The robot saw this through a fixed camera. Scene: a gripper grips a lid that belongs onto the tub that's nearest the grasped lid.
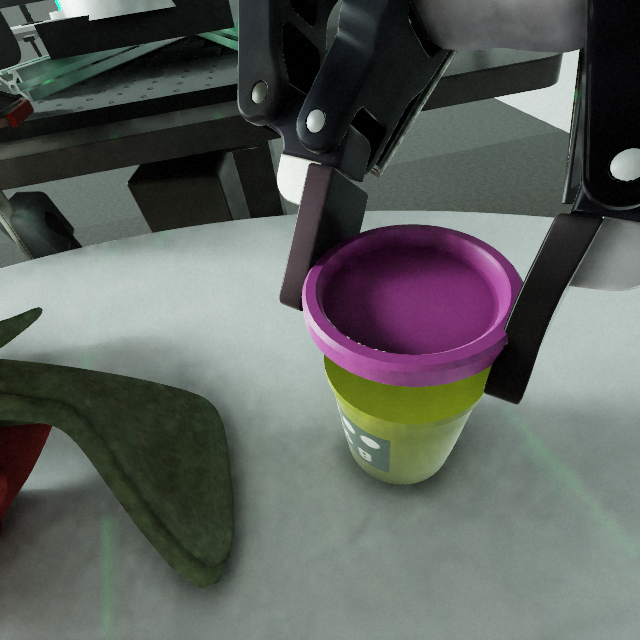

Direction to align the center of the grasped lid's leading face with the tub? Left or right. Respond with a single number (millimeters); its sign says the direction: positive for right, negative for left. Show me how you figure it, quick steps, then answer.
Bottom at [406, 301], tub at [405, 350]
Gap along the axis ≈ 20.4 mm
Pushed straight on, it lands at [404, 356]
Its miss has a component of 0.3 px left
Scale that way ≈ 3.65 px/mm
Offset = 0.3 / 3.65 = 0.1 mm
Answer: 0.1
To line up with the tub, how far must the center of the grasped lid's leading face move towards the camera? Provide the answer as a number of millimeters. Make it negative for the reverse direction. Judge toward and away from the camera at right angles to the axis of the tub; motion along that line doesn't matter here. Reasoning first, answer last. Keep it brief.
Bottom at [406, 301], tub at [405, 350]
Gap along the axis ≈ 20.4 mm
Pushed straight on, it lands at [404, 356]
Its miss has a component of 6.0 px towards the camera
Scale that way ≈ 2.69 px/mm
Offset = 6.0 / 2.69 = 2.2 mm
Answer: -2.2
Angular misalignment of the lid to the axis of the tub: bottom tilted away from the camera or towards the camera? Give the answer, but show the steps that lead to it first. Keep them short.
Bottom at [406, 301]
10 mm back along its center line: [408, 268]
If it were straight, that would be at [407, 268]
The difference has a component of 0.8 px towards the camera
At about 2.68 px/mm, that's 0.8 / 2.68 = 0.3 mm
Its rear end leans asin(0.3 / 10) = 2° that way, so its bottom points away from the camera
Answer: away
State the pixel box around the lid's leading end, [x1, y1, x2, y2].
[304, 241, 519, 388]
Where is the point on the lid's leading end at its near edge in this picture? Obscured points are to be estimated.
[403, 388]
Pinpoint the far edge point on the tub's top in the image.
[407, 296]
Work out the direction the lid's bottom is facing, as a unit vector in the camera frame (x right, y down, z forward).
[0.12, 0.70, 0.71]
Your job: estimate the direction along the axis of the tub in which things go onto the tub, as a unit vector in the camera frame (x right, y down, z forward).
[0.13, 0.72, 0.68]
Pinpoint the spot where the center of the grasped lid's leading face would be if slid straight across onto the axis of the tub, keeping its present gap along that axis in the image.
[407, 295]
